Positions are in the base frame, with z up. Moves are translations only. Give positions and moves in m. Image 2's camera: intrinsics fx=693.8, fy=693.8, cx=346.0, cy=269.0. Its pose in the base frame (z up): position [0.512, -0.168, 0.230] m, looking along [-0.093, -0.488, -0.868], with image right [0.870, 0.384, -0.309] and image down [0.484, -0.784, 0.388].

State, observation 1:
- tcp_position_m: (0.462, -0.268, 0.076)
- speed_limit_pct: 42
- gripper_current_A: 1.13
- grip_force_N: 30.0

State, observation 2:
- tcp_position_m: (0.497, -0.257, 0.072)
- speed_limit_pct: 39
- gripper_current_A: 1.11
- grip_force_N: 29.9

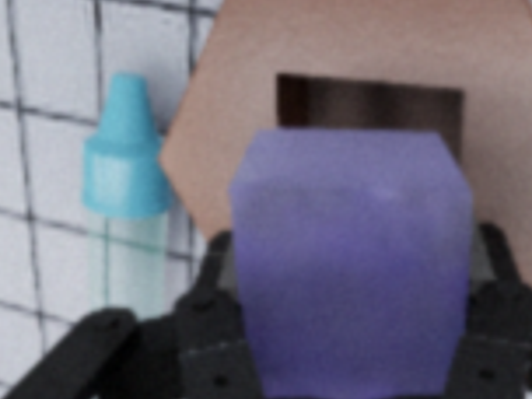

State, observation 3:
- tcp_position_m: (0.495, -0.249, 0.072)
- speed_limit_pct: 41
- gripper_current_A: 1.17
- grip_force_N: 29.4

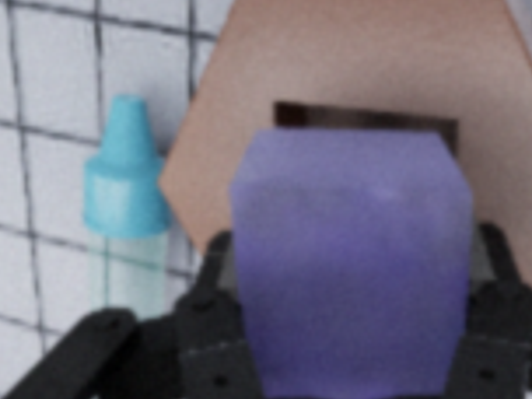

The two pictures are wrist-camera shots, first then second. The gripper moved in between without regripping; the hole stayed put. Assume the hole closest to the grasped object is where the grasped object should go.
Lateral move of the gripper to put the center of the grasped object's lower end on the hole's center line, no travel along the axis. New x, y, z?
(0.495, -0.249, 0.072)

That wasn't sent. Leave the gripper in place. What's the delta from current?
(0.000, 0.000, 0.000)
